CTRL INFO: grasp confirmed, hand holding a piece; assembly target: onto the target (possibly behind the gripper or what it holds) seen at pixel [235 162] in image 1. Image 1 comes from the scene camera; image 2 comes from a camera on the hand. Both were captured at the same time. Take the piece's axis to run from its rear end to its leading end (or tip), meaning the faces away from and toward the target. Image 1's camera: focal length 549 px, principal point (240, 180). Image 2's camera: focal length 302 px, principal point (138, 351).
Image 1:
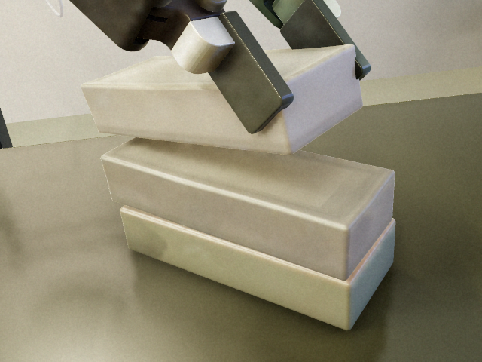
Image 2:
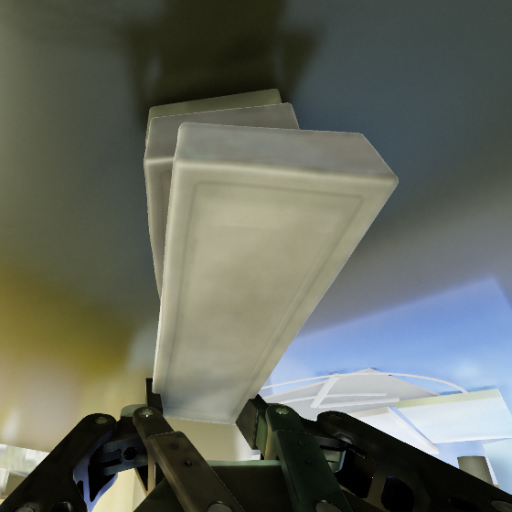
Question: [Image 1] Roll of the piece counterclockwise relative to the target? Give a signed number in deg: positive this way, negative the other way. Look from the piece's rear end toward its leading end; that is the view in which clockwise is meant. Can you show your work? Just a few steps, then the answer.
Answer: Across its leading end, its midline runs from (176, 143) to (250, 103)
Matched to the target, that would run from (181, 144) to (244, 103)
So it's rolled about 8° clockwise
So: -8
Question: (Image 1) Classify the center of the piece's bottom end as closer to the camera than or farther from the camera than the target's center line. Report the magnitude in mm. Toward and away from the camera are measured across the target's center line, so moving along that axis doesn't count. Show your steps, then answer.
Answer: Image 1: leading end at (215, 122), target at (235, 162)
Image 2: leading end at (216, 303), target at (206, 290)
Let g be the gap along the axis, d the offset away from image 1's camera, and s the offset to the right in image 1
s ≈ -7.1 mm
In image 1 it looks 19.0 mm out along the axis: 0.89 g + 0.46 d + 0.01 s = 19.0
In image 2 it looks 4.1 mm across the axis (right is positive): 0.82 d + 0.57 s = 4.1
Solving: g = 16.3 mm, d = 9.9 mm
So: farther, 9.9 mm
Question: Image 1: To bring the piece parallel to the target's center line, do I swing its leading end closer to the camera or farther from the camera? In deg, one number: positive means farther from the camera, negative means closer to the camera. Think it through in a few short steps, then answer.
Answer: If it were straight, the piece would be seen about 67° from end-on
It's seen about 73° from end-on
Its rear end leans 73 - 67 = 6° farther from the camera, so its leading end points closer to the camera
So: 6
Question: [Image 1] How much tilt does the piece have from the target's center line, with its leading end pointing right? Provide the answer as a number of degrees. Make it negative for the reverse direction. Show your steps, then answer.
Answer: Leading end at (215, 122)
20 mm back along its center line: (203, 79)
If it were straight, that would be at (210, 80)
The difference has a component of 6.5 px left
At about 2.29 px/mm, that's 6.5 / 2.29 = 2.8 mm
Its rear end leans asin(2.8 / 20) = 8° that way, so its leading end points right
So: 8
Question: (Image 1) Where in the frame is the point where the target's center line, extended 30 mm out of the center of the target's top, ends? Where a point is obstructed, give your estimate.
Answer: (229, 100)
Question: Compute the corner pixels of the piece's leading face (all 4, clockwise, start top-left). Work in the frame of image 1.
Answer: (97, 134), (168, 100), (365, 107), (291, 157)
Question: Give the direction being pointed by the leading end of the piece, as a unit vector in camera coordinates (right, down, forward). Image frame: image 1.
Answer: [0.24, 0.89, 0.39]
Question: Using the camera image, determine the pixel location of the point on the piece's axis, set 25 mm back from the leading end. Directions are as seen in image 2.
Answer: (219, 348)
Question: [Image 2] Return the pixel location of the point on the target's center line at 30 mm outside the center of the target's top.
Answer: (207, 344)
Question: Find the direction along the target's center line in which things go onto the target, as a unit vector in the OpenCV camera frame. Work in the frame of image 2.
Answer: [0.08, -0.89, 0.45]
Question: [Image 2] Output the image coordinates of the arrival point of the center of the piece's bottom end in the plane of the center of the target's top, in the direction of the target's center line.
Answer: (215, 274)
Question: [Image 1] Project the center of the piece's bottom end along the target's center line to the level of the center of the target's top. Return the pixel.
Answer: (219, 154)
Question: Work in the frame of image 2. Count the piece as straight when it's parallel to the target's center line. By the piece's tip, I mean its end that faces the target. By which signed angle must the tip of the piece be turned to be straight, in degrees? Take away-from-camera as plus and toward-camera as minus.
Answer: -10°
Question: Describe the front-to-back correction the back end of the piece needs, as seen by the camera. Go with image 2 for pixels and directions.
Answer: Leaning away from the camera
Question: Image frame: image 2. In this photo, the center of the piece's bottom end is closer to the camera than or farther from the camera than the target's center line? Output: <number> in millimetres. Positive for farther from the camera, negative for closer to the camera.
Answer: -11.4
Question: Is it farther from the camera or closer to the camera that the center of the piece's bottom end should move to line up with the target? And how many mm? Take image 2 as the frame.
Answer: farther, 11.4 mm
